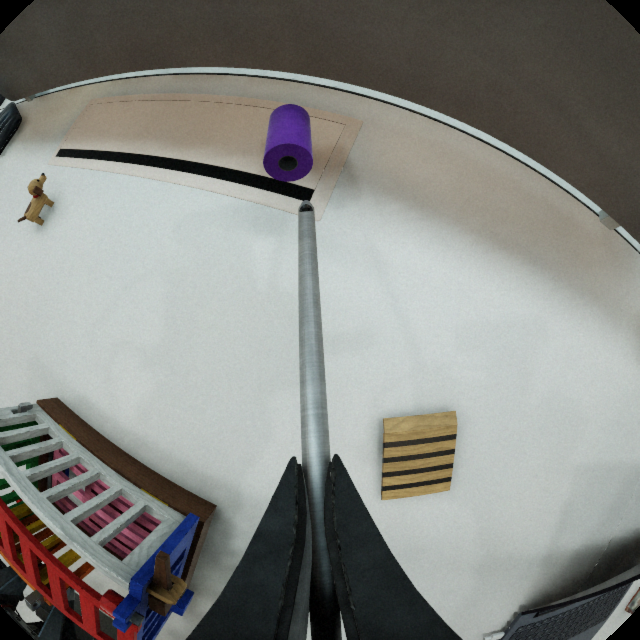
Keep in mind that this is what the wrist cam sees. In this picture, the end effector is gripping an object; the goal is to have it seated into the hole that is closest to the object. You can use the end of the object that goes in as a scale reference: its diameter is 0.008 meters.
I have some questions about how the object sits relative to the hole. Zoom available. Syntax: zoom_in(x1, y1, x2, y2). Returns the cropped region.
zoom_in(250, 140, 360, 250)
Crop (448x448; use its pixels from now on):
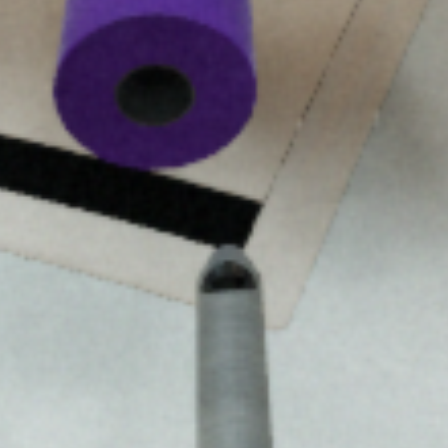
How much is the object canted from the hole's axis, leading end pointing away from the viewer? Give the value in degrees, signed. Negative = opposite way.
11
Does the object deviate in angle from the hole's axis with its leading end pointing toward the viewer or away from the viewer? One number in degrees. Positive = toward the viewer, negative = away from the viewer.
-11
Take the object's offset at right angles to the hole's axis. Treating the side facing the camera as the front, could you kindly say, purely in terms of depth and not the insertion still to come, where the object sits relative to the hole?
Behind it
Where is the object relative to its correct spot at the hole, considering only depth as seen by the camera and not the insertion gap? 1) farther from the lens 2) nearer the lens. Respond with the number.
1
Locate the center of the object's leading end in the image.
(228, 258)
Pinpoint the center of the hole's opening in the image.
(154, 95)
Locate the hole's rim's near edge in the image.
(154, 66)
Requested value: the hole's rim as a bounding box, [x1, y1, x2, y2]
[118, 66, 191, 123]
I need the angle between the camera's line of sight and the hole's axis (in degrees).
36°
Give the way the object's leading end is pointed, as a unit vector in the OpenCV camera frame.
[-0.05, -0.82, 0.57]
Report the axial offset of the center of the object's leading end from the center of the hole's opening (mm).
34.5 mm
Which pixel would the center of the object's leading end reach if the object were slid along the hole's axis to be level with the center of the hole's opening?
(222, 100)
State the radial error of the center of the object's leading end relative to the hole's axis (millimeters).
9.8 mm
